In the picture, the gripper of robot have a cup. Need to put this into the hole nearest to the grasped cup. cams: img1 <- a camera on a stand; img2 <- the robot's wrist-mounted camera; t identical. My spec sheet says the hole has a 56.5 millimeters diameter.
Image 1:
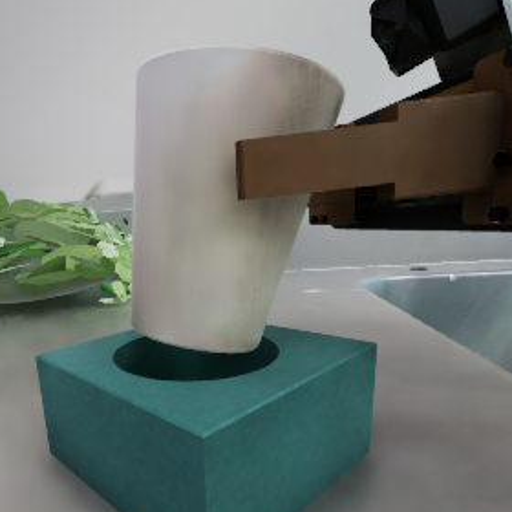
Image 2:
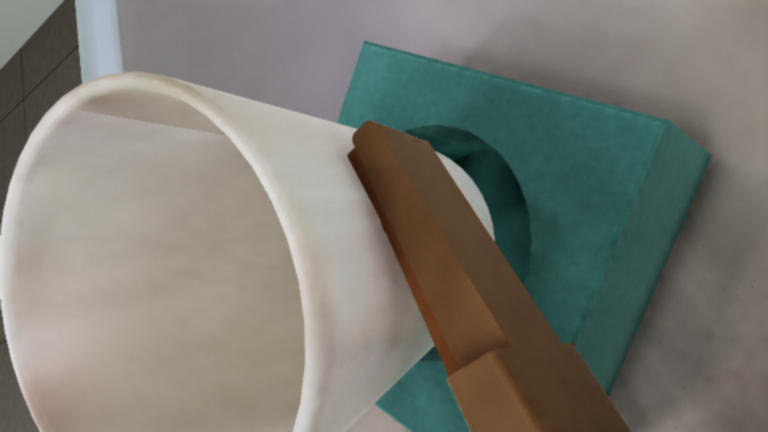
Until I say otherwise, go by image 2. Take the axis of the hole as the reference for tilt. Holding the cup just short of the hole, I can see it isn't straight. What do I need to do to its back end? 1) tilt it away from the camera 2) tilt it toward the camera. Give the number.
1
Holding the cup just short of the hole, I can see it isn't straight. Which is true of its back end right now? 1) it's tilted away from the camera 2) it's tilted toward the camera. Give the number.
2
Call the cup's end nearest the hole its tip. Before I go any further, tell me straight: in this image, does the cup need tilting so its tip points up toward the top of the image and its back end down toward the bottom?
No
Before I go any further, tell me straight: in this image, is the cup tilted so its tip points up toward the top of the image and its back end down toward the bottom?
Yes
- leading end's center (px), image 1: [193, 333]
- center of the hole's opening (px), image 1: [193, 350]
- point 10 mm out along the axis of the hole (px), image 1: [192, 322]
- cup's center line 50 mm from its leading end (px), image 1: [220, 181]
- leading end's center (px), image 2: [406, 240]
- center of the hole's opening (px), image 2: [421, 241]
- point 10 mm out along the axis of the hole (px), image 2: [396, 238]
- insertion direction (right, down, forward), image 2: [0.61, 0.09, 0.78]
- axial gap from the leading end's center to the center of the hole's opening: 5.9 mm
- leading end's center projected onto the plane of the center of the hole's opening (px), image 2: [421, 241]
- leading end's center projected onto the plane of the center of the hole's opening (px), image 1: [194, 350]
